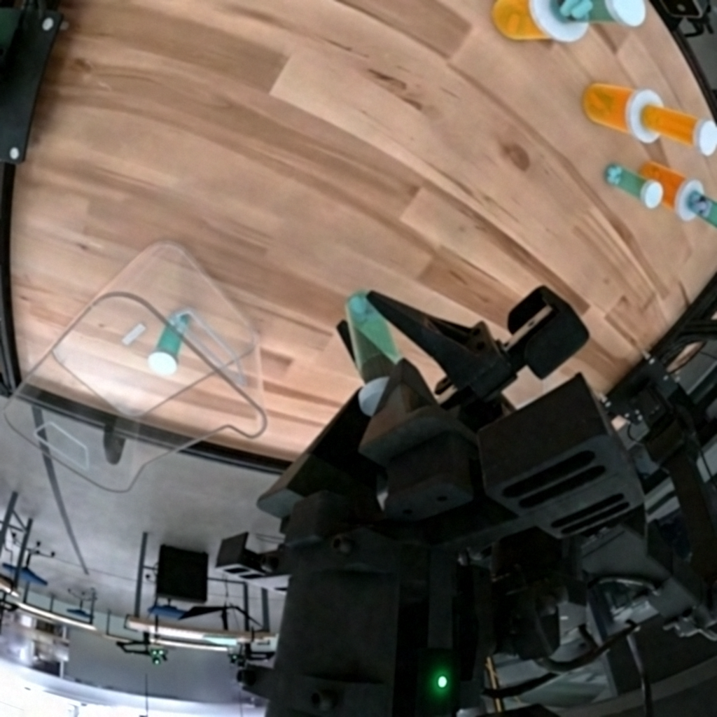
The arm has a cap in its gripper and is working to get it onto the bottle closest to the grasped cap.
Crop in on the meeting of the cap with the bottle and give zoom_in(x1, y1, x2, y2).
zoom_in(340, 330, 440, 430)
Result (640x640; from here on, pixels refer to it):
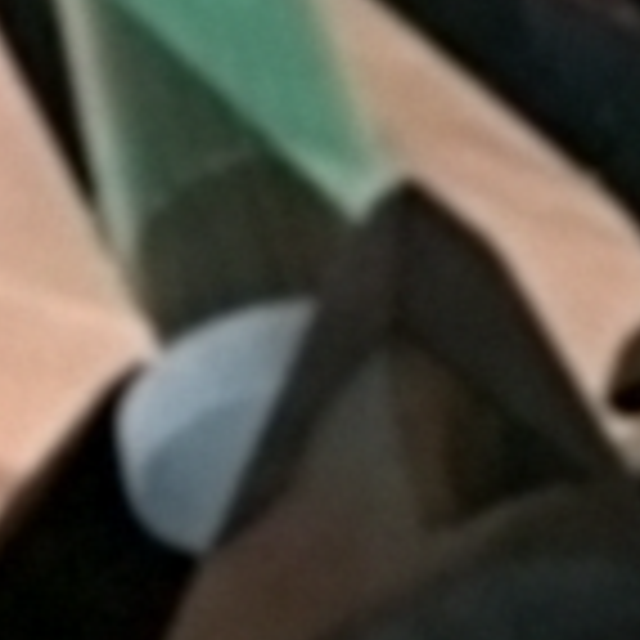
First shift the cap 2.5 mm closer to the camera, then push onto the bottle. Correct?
No. Tilt the cap's rear end 4 degrees right and 8 degrees closer to the camera, pivoting on its leading end. Then make that move, and push it straight on.
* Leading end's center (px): (294, 401)
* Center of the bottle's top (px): (261, 255)
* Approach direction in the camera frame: [-0.14, -0.67, 0.73]
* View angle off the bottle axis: 45 degrees
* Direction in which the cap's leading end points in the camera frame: [-0.11, -0.77, 0.63]
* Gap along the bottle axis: 13.5 mm
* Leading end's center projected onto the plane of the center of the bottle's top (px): (261, 278)
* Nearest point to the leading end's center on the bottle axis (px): (294, 378)
